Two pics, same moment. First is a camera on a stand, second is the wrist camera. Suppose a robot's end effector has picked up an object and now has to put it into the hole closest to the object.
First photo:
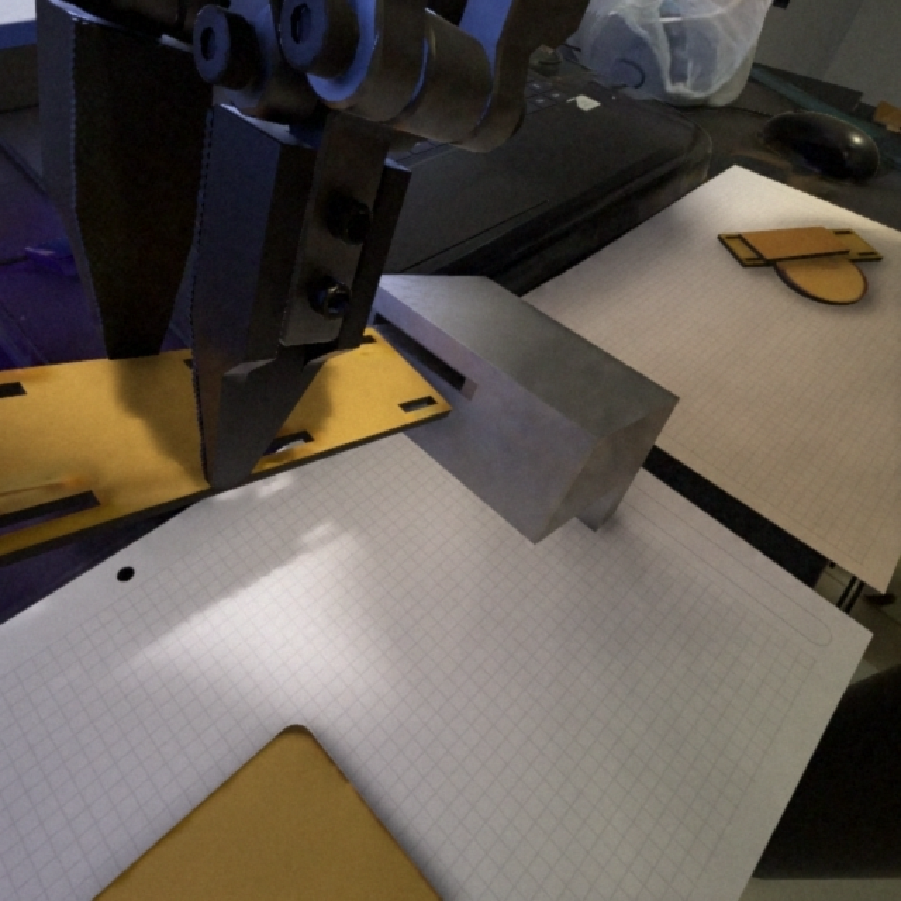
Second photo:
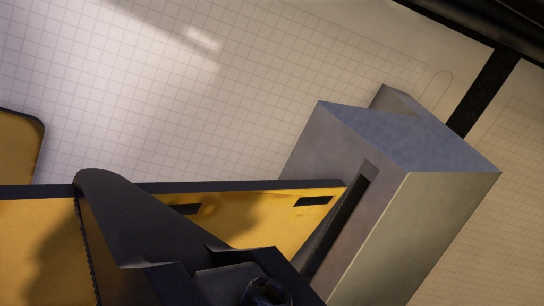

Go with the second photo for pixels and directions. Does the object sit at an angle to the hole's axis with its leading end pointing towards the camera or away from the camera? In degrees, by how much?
towards, 2°
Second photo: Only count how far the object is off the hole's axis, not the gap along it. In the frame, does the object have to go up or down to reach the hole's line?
It has to go down in the frame.
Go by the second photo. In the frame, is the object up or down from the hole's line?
It's up from the line in the frame.
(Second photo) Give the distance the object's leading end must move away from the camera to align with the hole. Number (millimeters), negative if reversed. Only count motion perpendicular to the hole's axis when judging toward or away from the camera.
-5
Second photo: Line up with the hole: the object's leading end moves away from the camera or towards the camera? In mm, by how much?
towards, 5 mm
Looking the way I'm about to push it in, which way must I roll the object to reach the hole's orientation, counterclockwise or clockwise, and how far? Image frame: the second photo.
Counterclockwise, 9°.
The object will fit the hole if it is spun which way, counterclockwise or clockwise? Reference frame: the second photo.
counterclockwise
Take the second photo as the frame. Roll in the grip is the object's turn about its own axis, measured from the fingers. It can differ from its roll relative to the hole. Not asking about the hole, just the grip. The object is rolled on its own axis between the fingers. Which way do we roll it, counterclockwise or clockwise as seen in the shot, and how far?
Counterclockwise, 9°
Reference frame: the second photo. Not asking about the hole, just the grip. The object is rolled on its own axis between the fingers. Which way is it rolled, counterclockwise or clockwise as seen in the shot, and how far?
Clockwise, 9°
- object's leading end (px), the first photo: (409, 370)
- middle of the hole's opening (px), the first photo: (416, 350)
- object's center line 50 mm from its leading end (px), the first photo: (252, 404)
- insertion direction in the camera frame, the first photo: [0.62, -0.23, 0.75]
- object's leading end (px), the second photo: (310, 227)
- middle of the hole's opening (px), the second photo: (332, 231)
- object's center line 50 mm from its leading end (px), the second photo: (149, 247)
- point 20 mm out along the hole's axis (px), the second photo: (282, 238)
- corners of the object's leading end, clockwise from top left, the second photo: (342, 178), (349, 186), (282, 270), (277, 262)
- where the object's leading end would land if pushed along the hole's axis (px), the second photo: (317, 226)
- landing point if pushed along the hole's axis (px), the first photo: (416, 369)
